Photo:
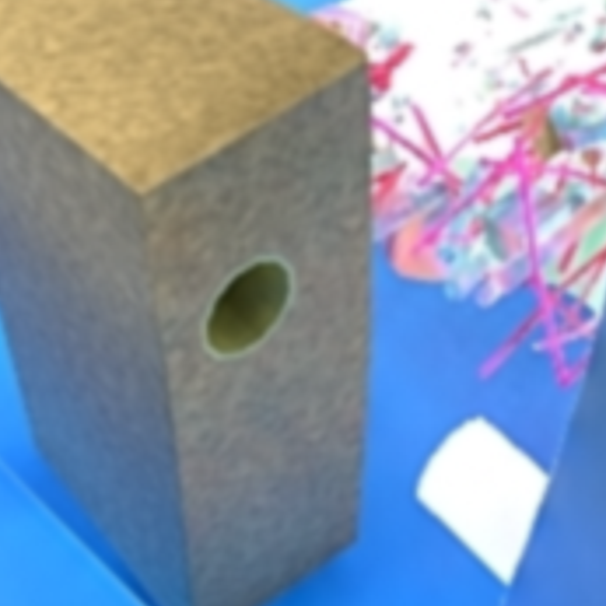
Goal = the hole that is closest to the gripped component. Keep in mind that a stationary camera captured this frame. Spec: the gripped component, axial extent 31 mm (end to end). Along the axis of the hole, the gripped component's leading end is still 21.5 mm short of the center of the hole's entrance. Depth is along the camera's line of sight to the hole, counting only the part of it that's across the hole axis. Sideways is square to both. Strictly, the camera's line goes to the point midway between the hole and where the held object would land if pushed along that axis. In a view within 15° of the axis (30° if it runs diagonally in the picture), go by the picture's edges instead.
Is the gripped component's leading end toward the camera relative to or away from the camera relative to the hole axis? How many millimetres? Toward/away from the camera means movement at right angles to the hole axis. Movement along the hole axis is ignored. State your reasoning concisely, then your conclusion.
Leading end at [453, 461], hole at [249, 308]
Gap along the axis ≈ 21.5 mm
Pushed straight in, it lands at [248, 277]
Its miss has a component of 20.1 px toward the camera
Scale that way ≈ 7.78 px/mm
Offset = 20.1 / 7.78 = 2.6 mm
Final answer: Toward, 2.6 mm

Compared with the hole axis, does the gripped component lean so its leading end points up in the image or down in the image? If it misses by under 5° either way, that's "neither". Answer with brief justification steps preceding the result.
Leading end at [453, 461]
10 mm back along its center line: [563, 564]
If it were straight, that would be at [561, 566]
The difference has a component of 2.8 px up in the image
At about 17.49 px/mm, that's 2.8 / 17.49 = 0.2 mm
Its back end leans asin(0.2 / 10) = 1° that way, so its leading end points down in the image
Final answer: neither

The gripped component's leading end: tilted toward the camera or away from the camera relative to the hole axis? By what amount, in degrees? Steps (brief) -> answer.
Leading end at [453, 461]
10 mm back along its center line: [563, 564]
If it were straight, that would be at [561, 566]
The difference has a component of 0.0 px away from the camera
At about 4.35 px/mm, that's 0.0 / 4.35 = 0.0 mm
Its back end leans asin(0.0 / 10) = 0° that way
Final answer: 0°
